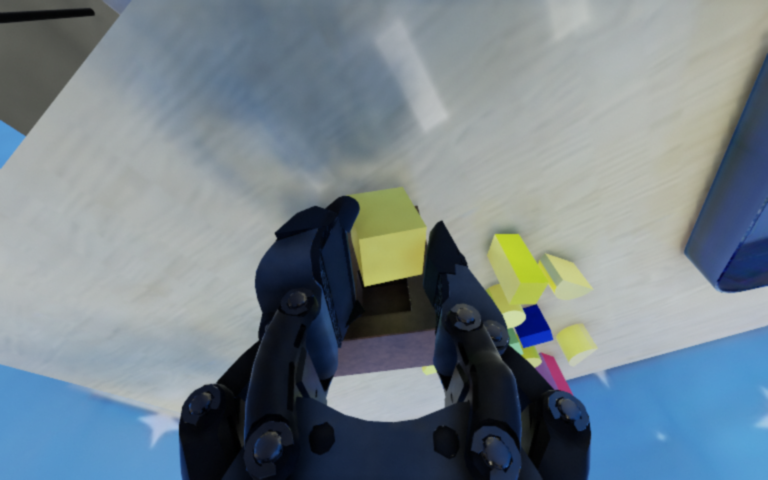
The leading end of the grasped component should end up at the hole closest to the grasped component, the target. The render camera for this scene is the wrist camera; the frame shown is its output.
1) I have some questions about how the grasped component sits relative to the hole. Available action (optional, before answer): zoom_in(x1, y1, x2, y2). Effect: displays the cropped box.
zoom_in(320, 170, 500, 350)
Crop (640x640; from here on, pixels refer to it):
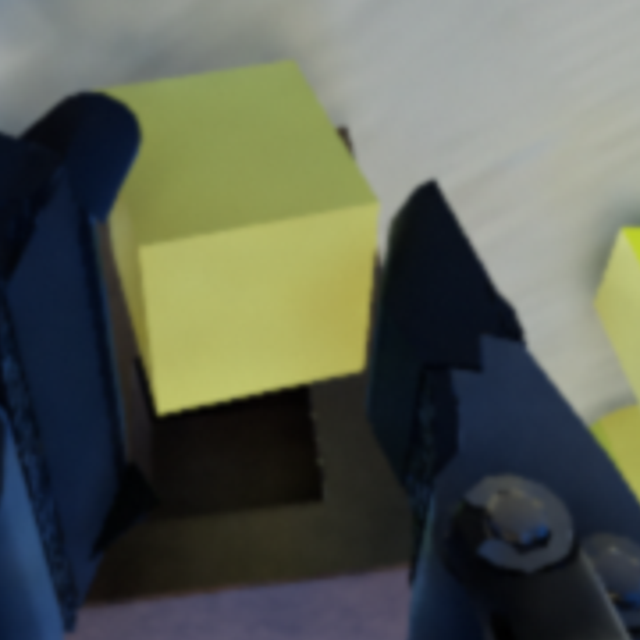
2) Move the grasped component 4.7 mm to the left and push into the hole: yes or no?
No. Swing the grasped component's back end 7 degrees to the left, pivoting on its leading end. Turn it 12 degrees clockwise, as seen from its back end. Then make that move, and slide it straight in.
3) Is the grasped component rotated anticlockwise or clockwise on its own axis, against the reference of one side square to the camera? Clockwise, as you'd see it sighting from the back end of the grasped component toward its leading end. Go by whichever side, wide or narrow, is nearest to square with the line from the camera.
Anticlockwise
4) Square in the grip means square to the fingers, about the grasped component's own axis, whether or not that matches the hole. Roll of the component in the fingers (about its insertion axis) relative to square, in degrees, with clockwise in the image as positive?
-17°
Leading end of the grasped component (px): (230, 307)
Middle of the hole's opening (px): (221, 423)
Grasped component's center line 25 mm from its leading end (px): (227, 163)
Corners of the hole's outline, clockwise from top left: (132, 358), (301, 335), (326, 500), (128, 525)
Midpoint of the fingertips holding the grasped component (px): (259, 233)
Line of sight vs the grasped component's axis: 45 degrees
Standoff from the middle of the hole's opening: 24.2 mm
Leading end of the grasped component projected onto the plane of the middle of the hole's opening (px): (251, 418)
